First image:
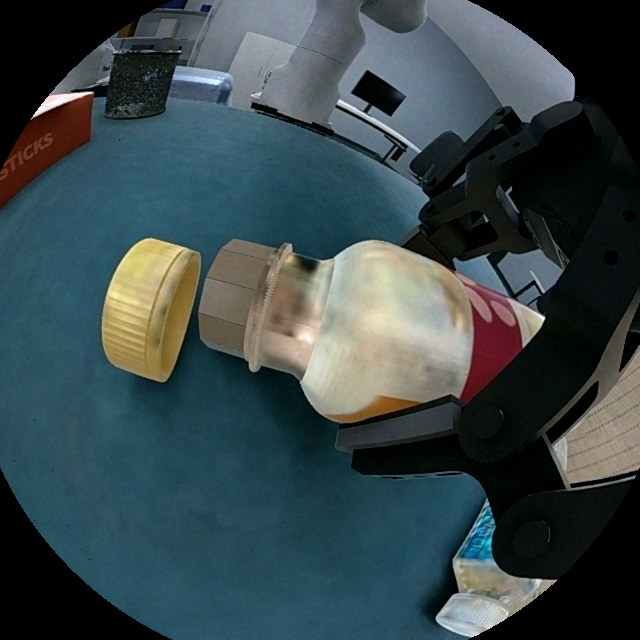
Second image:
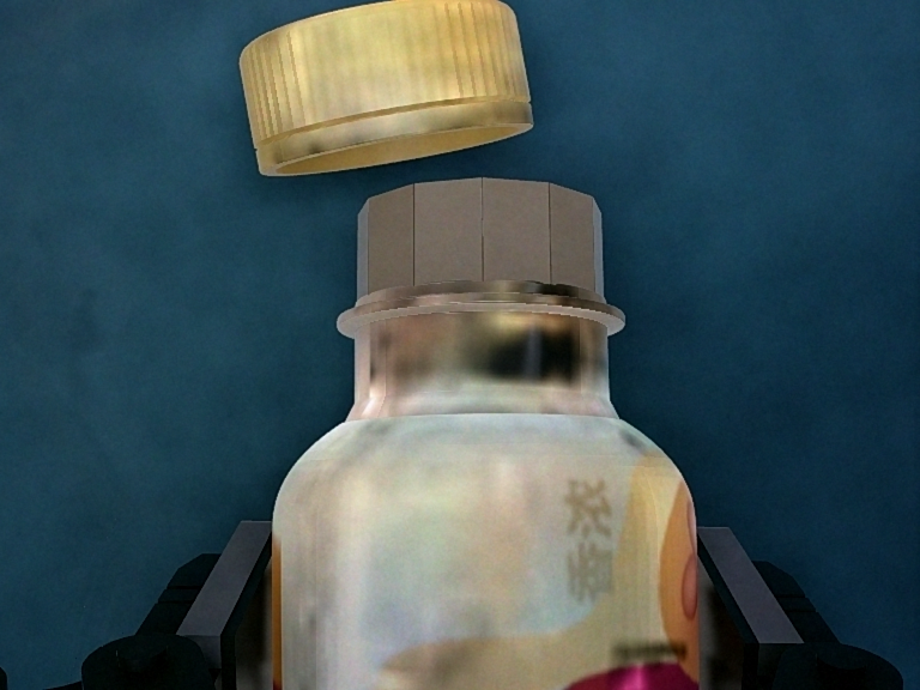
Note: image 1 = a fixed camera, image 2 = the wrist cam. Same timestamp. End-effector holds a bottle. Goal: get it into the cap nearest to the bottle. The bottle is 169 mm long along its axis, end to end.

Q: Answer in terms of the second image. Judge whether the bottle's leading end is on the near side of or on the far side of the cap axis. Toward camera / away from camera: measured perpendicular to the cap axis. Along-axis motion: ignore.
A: near side
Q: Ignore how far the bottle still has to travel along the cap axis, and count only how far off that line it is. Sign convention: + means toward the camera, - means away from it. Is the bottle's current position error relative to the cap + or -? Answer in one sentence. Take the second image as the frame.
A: The error is +.
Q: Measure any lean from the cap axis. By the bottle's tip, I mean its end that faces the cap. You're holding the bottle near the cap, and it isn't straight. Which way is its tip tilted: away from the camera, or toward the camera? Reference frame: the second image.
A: away
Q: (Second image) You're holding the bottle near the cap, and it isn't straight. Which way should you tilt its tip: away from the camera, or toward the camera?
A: toward
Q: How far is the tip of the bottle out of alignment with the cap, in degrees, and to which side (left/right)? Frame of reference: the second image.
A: 9 degrees, right
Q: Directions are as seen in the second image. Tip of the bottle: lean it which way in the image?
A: Left
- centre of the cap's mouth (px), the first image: [180, 317]
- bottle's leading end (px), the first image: [224, 293]
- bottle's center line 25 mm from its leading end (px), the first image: [301, 314]
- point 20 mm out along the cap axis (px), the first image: [242, 335]
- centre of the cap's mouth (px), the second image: [397, 151]
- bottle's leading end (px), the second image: [479, 214]
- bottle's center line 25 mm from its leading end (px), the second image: [481, 391]
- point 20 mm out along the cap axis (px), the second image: [422, 288]
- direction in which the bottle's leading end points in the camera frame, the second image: [-0.01, -0.99, 0.15]
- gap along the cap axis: 11.0 mm
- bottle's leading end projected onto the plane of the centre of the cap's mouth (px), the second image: [466, 136]
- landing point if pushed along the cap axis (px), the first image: [191, 283]
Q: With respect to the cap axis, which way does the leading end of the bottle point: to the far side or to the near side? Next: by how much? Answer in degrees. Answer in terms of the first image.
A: 17° to the far side
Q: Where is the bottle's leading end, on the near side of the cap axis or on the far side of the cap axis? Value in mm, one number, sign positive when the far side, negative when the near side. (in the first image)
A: 1.9
